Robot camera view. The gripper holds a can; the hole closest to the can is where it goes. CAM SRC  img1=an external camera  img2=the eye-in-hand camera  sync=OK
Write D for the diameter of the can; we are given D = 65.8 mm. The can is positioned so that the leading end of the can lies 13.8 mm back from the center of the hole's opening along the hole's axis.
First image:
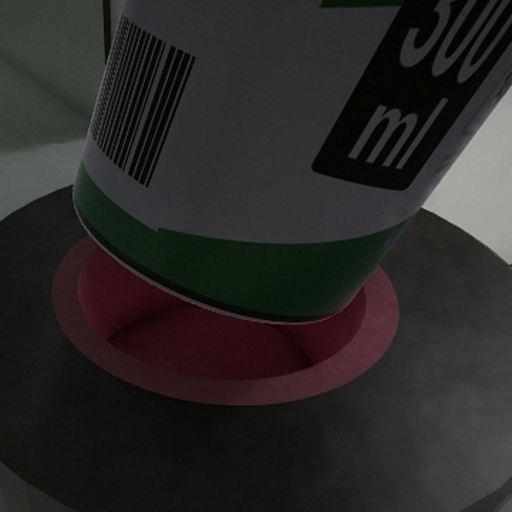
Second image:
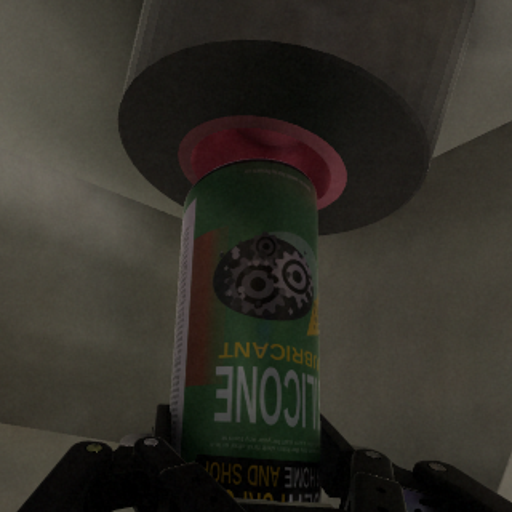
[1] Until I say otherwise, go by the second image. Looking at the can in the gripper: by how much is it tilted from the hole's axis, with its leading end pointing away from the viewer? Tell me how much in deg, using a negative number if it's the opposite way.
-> 15
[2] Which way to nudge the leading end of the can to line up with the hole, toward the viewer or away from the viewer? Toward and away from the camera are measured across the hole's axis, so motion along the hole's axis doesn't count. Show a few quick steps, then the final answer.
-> The second image: leading end at [247, 208], hole at [257, 176]
The first image: leading end at [207, 238], hole at [214, 280]
Let g be the gap along the axis, d the offset away from the second image's camera, and s the offset to the right in the second image
s ≈ -0.8 mm
In the second image it looks 14.1 mm out along the axis: 0.89 g + 0.46 d = 14.1
In the first image it looks 9.4 mm out along the axis: 0.81 g - 0.51 d - 0.29 s = 9.4
Solving: g = 13.8 mm, d = 3.9 mm
So: toward
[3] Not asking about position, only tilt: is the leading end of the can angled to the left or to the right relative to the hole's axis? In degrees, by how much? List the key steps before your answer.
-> Leading end at [247, 208]
50 mm back along its center line: [245, 299]
If it were straight, that would be at [221, 304]
The difference has a component of 20.6 px to the right
At about 1.99 px/mm, that's 20.6 / 1.99 = 10.4 mm
Its rear end leans asin(10.4 / 50) = 12° that way, so its leading end points to the left
So: 12° left
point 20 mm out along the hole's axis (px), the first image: [223, 207]
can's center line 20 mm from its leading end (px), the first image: [247, 154]
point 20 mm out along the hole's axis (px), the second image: [246, 217]
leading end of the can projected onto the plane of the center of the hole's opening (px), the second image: [255, 180]
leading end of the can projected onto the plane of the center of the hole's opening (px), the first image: [202, 286]
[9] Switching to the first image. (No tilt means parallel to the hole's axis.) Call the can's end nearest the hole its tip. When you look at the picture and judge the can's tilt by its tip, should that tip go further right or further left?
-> The tip should go further right.
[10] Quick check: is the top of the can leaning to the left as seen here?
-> No.
